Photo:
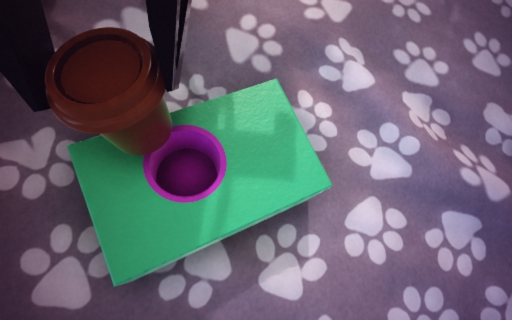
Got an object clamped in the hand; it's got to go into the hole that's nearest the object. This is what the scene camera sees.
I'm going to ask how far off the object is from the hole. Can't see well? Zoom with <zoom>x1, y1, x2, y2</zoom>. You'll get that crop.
<zoom>10, 50, 240, 280</zoom>
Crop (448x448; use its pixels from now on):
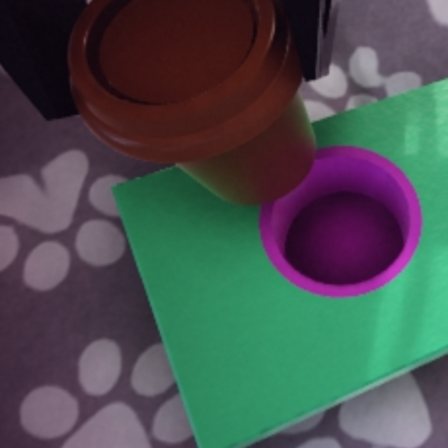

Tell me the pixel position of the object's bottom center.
[261, 157]

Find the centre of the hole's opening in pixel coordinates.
[342, 218]

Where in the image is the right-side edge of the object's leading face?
[317, 139]

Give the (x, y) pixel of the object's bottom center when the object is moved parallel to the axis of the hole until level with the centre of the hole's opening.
[265, 167]

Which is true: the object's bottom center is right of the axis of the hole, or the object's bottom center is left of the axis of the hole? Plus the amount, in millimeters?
Left, 10.7 mm

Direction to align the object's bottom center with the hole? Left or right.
Right

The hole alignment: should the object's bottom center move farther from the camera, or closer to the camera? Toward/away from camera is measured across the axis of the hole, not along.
Closer

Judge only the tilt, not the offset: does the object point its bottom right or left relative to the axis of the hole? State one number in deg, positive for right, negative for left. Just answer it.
9

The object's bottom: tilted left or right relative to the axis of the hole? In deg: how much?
Right, 9 deg

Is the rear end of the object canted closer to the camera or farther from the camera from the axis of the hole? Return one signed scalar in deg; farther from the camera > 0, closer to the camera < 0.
9

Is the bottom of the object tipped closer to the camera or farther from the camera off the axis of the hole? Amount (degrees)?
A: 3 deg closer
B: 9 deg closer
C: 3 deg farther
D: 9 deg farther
B
